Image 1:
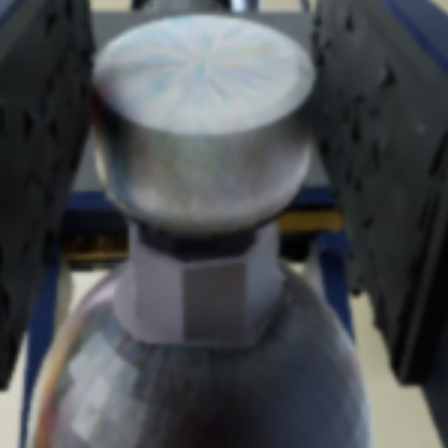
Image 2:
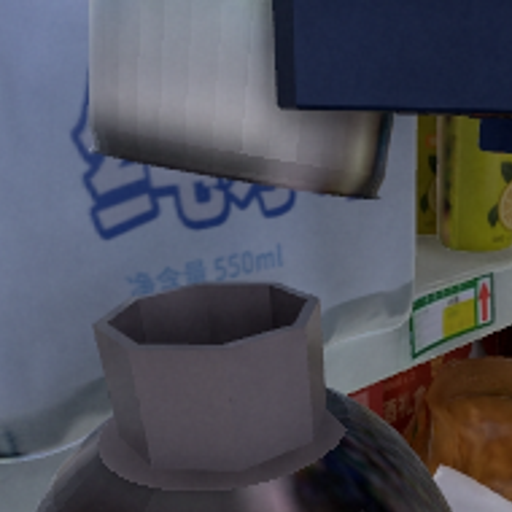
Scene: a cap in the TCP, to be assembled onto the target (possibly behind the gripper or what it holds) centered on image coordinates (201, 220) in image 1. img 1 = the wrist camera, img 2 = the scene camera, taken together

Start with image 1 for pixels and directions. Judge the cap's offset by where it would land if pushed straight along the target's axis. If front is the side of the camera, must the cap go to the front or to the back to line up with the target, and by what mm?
To the back, 6 mm.
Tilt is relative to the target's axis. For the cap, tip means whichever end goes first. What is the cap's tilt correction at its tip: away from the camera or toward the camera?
The tip needs 12° toward the camera.
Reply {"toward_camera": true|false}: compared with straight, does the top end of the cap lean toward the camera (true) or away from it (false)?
{"toward_camera": true}
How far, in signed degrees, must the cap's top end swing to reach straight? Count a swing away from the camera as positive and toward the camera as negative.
+12°
